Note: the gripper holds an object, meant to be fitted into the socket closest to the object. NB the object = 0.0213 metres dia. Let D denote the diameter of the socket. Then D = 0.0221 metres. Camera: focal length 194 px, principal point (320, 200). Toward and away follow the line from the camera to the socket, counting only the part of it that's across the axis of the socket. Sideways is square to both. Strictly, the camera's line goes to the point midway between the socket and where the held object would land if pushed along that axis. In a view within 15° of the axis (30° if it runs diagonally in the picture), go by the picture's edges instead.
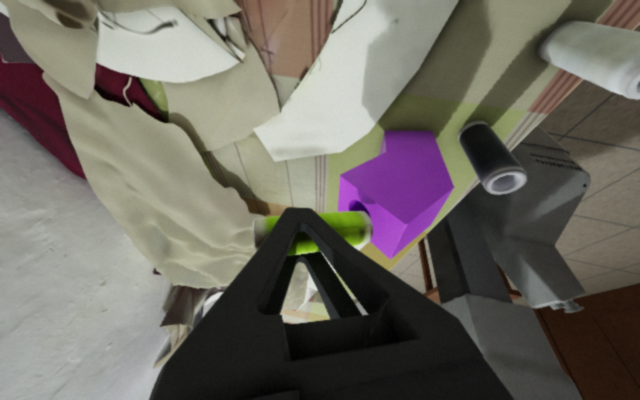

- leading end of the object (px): (363, 227)
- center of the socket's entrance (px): (359, 213)
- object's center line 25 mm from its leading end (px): (327, 231)
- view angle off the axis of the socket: 58°
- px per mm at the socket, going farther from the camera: 0.7
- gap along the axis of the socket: 11 mm
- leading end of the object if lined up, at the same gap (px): (348, 220)
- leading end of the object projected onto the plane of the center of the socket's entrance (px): (375, 219)
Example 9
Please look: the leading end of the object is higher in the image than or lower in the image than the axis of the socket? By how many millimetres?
9 mm lower
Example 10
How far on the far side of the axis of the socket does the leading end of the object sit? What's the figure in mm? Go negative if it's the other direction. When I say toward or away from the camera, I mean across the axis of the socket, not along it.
-12
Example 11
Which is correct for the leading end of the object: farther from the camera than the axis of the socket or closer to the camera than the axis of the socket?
closer
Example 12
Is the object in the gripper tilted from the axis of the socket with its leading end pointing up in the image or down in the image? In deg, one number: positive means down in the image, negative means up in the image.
23
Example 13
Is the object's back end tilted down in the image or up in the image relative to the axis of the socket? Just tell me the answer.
up
